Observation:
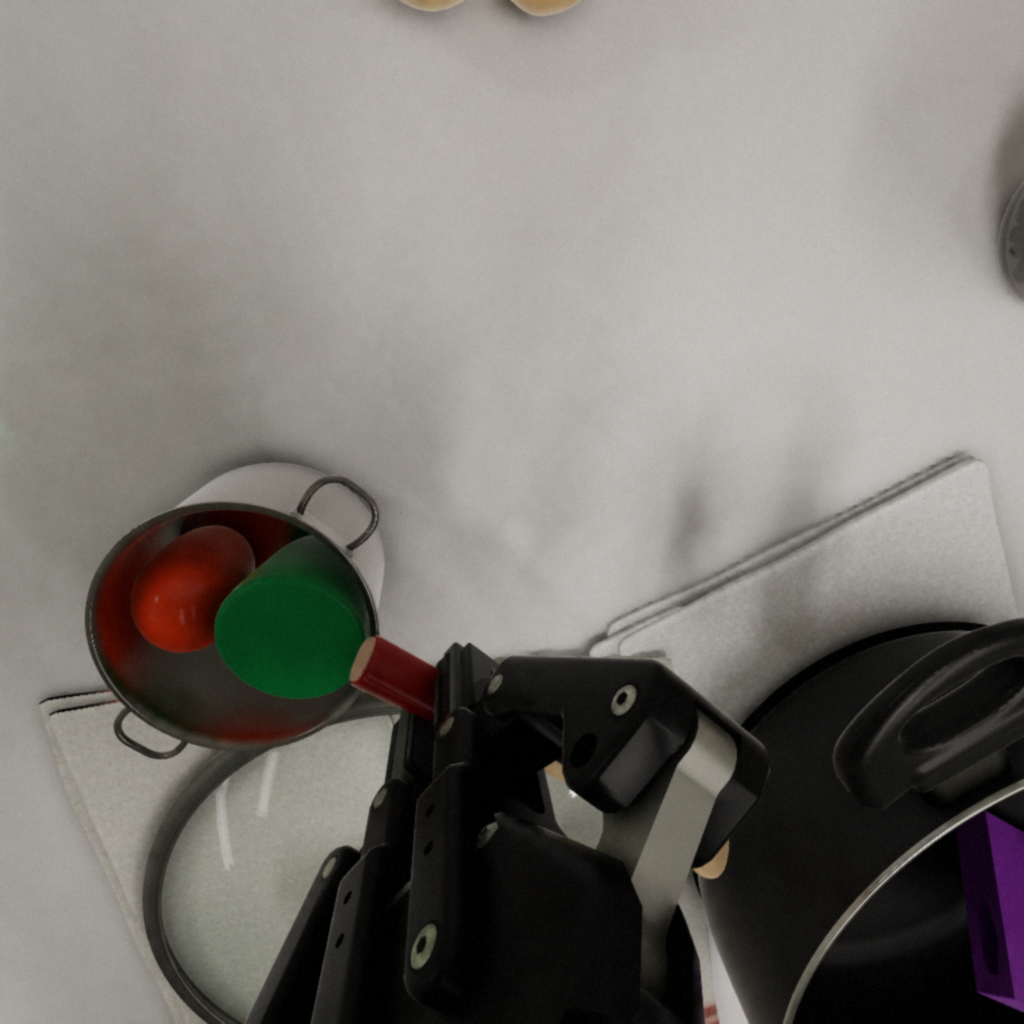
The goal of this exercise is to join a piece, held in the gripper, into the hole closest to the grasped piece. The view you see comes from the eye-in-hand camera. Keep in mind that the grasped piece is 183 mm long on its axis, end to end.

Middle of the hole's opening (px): (988, 936)
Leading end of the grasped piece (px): (726, 846)
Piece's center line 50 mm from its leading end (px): (652, 807)
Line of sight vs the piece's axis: 33 degrees
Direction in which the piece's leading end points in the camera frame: [0.71, 0.53, 0.45]
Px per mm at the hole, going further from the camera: 2.4
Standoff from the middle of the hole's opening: 168.2 mm
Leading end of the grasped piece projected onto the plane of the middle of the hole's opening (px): (983, 962)
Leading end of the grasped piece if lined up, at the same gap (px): (735, 817)
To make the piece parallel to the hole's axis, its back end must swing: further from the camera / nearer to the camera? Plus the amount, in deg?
Further, 13 degrees
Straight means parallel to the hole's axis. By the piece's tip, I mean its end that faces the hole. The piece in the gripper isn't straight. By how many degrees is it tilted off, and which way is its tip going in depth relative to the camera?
13°, tip away from the camera
